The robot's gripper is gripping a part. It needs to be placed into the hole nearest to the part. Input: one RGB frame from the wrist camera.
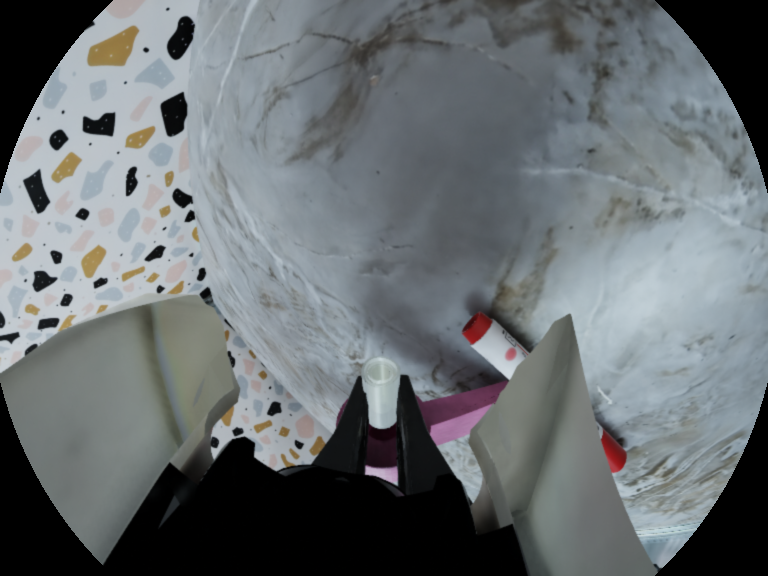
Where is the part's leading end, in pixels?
[382, 415]

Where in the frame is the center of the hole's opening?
[383, 423]

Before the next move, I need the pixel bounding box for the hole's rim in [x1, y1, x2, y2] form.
[364, 406, 402, 440]

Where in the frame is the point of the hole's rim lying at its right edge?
[402, 421]

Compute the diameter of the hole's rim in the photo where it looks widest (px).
38

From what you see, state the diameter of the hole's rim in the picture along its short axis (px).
34

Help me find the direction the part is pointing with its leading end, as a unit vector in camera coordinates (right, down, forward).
[0.01, 0.82, 0.58]

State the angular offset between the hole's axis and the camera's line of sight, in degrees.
22

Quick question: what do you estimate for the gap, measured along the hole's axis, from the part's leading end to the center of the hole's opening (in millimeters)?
7.2

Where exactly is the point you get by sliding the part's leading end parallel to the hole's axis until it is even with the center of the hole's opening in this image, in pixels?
[382, 420]

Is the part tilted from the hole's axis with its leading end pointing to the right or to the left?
Left

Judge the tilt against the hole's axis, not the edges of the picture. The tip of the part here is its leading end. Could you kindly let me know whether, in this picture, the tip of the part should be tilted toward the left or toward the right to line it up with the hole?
The tip should be tilted toward the right.

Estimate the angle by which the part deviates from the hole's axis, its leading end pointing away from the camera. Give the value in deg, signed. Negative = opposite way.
-5

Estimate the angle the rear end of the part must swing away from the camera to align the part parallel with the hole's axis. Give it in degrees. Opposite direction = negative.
-5
